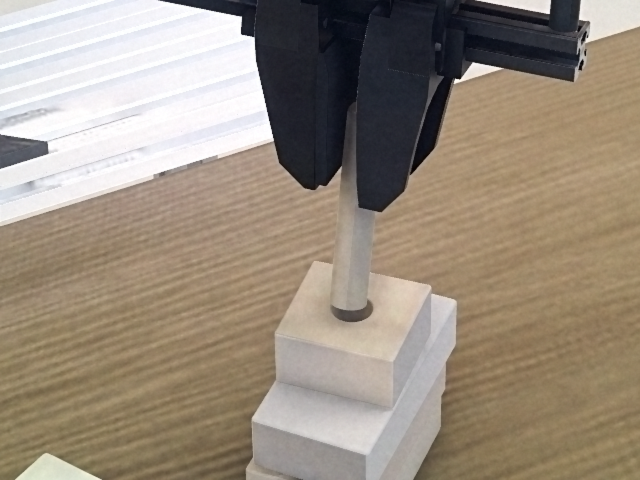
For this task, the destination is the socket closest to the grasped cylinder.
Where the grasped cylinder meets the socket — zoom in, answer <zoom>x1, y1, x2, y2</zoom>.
<zoom>250, 200, 470, 420</zoom>
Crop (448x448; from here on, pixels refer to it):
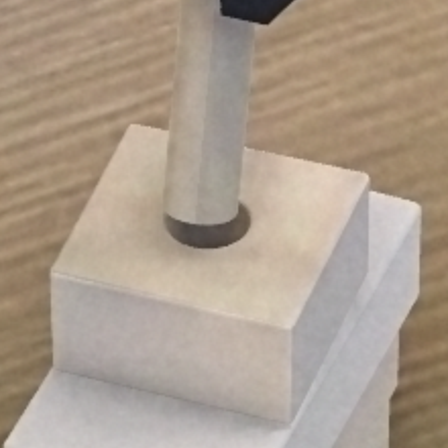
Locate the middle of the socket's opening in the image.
x=207, y=219
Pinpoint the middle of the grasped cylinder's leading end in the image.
x=200, y=208
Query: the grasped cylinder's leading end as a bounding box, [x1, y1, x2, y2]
[162, 191, 237, 225]
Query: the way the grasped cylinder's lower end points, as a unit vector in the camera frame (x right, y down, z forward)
[-0.08, 0.91, 0.41]
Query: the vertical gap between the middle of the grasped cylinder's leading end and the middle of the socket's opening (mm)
2.8
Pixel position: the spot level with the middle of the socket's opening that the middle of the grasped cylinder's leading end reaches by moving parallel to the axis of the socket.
x=200, y=227
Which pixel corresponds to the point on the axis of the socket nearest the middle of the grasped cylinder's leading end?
x=207, y=200
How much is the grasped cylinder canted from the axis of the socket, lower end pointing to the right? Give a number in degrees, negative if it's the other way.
-5.3
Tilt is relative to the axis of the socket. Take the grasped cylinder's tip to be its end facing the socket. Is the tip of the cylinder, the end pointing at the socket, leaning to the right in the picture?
No
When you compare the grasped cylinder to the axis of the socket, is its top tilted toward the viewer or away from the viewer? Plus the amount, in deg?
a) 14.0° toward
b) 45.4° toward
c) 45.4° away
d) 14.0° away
d
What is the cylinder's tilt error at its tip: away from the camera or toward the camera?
The tip is off by 14.0° toward the camera.
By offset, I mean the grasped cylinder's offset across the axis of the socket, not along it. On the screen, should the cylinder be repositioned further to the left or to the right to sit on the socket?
It should be repositioned further to the right.
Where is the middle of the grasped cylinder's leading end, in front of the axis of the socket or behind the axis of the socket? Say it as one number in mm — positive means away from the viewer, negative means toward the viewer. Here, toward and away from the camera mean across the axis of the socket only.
-1.4
